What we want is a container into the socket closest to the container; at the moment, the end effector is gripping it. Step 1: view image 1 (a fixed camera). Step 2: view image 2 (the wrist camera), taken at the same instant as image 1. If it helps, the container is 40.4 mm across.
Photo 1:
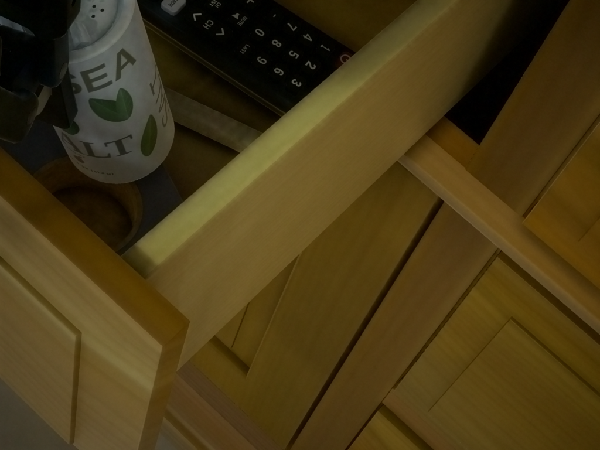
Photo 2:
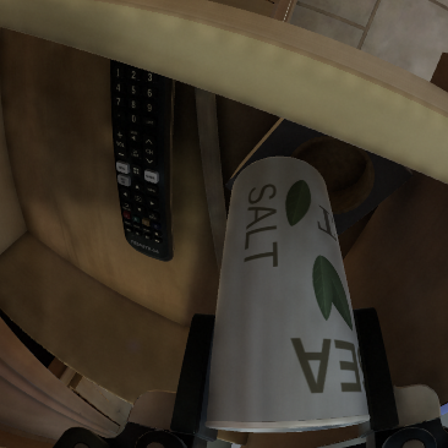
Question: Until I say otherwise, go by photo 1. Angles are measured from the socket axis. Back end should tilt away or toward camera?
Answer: away

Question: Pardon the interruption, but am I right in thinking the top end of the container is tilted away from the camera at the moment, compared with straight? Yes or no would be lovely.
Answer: No

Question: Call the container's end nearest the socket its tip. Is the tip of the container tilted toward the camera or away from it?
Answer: away

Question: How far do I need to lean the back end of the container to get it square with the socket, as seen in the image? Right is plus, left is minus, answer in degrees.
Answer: 13°

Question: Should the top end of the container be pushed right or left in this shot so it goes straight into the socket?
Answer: Right.

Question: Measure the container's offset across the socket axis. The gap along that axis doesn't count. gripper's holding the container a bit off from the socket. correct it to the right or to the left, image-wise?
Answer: to the left

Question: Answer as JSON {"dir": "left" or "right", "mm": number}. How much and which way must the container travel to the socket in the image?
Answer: {"dir": "left", "mm": 11}

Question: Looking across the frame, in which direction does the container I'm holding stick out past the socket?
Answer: To the right.

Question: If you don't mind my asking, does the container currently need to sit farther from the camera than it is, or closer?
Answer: closer
